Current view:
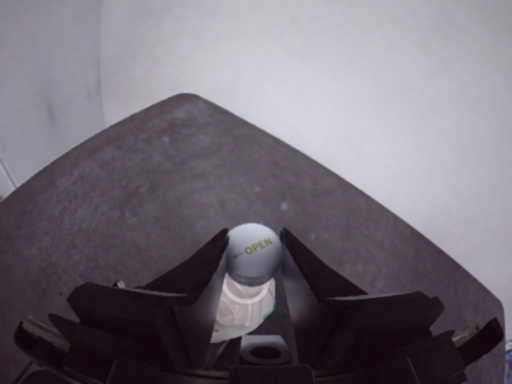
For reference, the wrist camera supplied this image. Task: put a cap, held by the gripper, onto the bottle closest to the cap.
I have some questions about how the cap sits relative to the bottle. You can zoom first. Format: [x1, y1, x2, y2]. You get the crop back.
[200, 190, 310, 300]
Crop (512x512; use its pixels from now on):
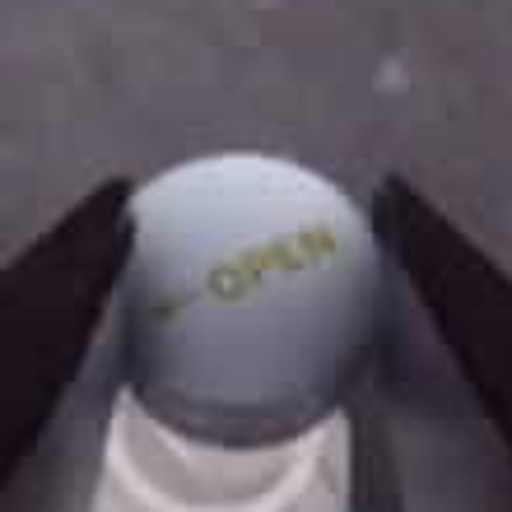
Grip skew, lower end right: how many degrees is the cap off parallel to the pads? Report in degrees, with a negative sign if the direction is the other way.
-1
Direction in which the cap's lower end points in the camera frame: [-0.05, 0.64, 0.77]
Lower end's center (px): [238, 328]
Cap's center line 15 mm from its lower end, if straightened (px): [276, 273]
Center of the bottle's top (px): [239, 383]
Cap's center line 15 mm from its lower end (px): [243, 272]
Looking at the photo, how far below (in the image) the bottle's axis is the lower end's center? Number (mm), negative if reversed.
-2.5
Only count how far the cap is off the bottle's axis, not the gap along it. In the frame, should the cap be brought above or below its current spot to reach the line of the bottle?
Below
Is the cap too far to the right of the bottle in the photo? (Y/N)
N
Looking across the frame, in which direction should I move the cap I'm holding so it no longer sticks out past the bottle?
To the right.
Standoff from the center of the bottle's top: 11.3 mm
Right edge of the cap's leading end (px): [368, 329]
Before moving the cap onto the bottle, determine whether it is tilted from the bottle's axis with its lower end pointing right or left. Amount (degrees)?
Right, 13 degrees
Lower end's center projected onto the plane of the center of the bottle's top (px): [214, 362]
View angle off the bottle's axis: 25 degrees
